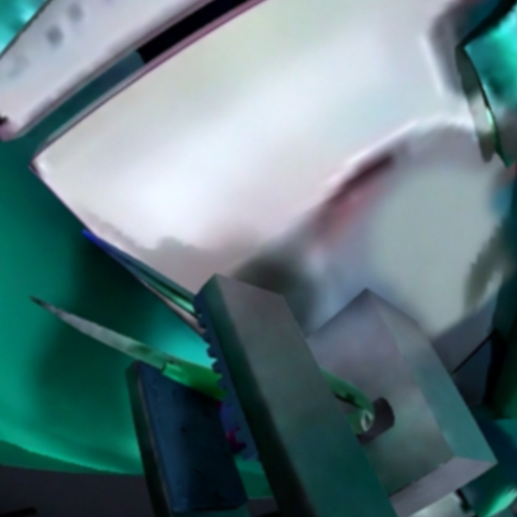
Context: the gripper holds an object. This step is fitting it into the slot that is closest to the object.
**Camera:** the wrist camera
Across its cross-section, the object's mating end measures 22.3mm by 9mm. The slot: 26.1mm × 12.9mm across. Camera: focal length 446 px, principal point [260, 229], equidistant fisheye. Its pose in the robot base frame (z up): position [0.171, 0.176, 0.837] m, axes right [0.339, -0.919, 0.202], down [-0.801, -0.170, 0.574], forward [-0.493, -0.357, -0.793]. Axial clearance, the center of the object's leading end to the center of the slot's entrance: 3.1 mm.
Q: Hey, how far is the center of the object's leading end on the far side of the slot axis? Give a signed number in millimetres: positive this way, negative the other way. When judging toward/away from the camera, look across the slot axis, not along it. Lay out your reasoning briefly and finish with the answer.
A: Leading end at [364, 420], slot at [363, 426]
Gap along the axis ≈ 3.1 mm
Pushed straight in, it lands at [369, 422]
Its miss has a component of 4.0 px to the near side
Scale that way ≈ 2.22 px/mm
Offset = 4.0 / 2.22 = 1.8 mm
=> -1.8

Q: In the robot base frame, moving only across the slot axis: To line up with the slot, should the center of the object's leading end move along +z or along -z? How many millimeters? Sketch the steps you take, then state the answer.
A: Move toward the bottom of the picture ≈ 2.2 mm, along [-0.65, 0.27, 0.71]
Move to the far side ≈ 1.8 mm, along [-0.66, 0.27, -0.70]
z: 2.2 × 0.71 + 1.8 × -0.7 = 0.3 mm
=> 0.3 mm +z

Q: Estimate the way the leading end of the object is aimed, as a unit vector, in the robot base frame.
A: [-0.39, -0.92, 0.08]

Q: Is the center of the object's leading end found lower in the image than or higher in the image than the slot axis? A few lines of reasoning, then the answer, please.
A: Leading end at [364, 420], slot at [363, 426]
Gap along the axis ≈ 3.1 mm
Pushed straight in, it lands at [369, 422]
Its miss has a component of 5.9 px toward the top of the picture
Scale that way ≈ 2.73 px/mm
Offset = 5.9 / 2.73 = 2.2 mm
=> Higher

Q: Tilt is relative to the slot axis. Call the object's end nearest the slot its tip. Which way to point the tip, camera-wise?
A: Away from the camera.

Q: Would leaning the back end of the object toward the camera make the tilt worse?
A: No

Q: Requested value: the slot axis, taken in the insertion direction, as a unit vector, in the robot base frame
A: [-0.38, -0.93, 0.00]

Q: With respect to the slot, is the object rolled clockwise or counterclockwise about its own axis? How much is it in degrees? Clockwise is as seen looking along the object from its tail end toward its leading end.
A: 0°

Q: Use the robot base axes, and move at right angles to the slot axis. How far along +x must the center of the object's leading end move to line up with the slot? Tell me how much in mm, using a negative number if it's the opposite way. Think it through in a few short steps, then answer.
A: Move toward the bottom of the picture ≈ 2.2 mm, along [-0.65, 0.27, 0.71]
Move to the far side ≈ 1.8 mm, along [-0.66, 0.27, -0.70]
x: 2.2 × -0.65 + 1.8 × -0.66 = -2.6 mm
=> -2.6
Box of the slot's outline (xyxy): [335, 397, 394, 455]
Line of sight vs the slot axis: 36°
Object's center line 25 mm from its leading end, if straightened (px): [320, 407]
